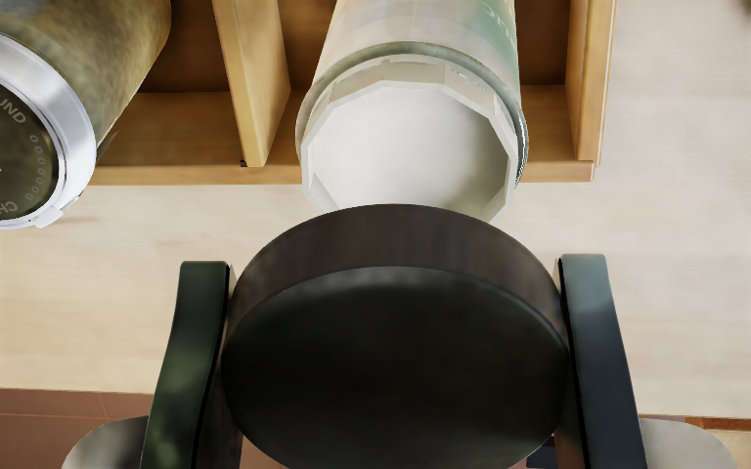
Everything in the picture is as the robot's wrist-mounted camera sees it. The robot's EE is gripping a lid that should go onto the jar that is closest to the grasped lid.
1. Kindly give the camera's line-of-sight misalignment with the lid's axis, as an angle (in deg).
47
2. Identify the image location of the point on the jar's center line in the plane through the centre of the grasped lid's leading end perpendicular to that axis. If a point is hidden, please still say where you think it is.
(386, 365)
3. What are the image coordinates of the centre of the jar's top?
(407, 176)
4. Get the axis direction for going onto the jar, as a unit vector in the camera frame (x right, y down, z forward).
[0.09, -0.63, 0.77]
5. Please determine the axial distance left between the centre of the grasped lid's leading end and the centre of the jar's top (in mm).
50.8
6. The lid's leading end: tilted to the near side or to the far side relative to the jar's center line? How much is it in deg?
1 deg to the near side
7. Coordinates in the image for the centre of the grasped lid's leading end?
(395, 331)
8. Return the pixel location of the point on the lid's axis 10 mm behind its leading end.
(394, 383)
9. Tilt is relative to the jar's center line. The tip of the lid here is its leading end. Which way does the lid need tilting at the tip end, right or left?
Right
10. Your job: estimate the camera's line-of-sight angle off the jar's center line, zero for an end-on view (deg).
36
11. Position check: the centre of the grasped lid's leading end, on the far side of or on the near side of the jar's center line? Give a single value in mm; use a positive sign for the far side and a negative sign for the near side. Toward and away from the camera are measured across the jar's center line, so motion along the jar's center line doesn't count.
-7.5
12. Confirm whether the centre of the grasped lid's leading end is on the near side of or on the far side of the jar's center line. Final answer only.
near side
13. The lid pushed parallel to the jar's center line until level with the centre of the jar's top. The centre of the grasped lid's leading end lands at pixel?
(414, 145)
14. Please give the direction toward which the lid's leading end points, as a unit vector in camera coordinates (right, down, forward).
[0.03, -0.66, 0.75]
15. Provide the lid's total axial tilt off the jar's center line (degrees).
4
